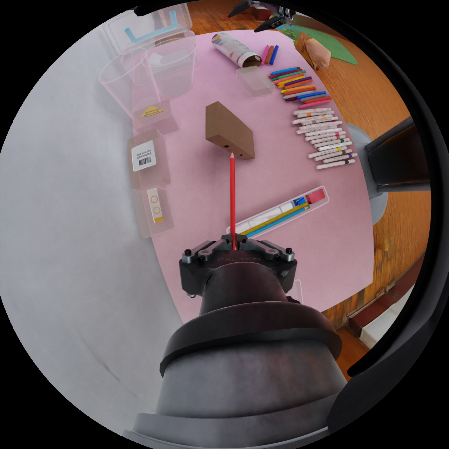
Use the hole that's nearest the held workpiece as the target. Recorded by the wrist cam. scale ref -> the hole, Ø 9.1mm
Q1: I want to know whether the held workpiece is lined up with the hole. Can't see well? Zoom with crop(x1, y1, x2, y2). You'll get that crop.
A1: crop(190, 90, 290, 190)
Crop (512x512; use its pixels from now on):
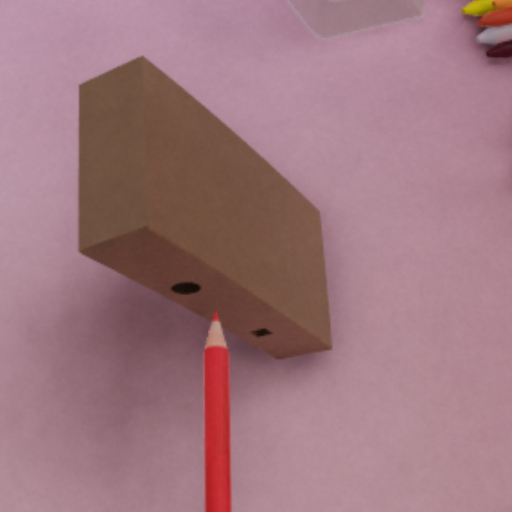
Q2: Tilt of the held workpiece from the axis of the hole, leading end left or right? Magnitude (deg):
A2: 1.7° right
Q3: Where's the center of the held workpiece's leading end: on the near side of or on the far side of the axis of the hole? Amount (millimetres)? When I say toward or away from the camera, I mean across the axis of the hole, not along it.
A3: 2.5 mm to the near side
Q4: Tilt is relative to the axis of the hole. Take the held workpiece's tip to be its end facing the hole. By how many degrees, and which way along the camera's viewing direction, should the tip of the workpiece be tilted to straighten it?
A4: 4.8° toward the camera
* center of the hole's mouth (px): (186, 288)
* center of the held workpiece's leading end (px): (215, 312)
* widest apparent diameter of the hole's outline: 29 px
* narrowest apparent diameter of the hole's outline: 12 px
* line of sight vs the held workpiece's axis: 62.9°
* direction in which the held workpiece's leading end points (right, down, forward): [0.00, -1.00, 0.02]
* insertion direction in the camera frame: [-0.03, -1.00, -0.06]
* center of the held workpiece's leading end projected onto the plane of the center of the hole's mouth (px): (214, 284)
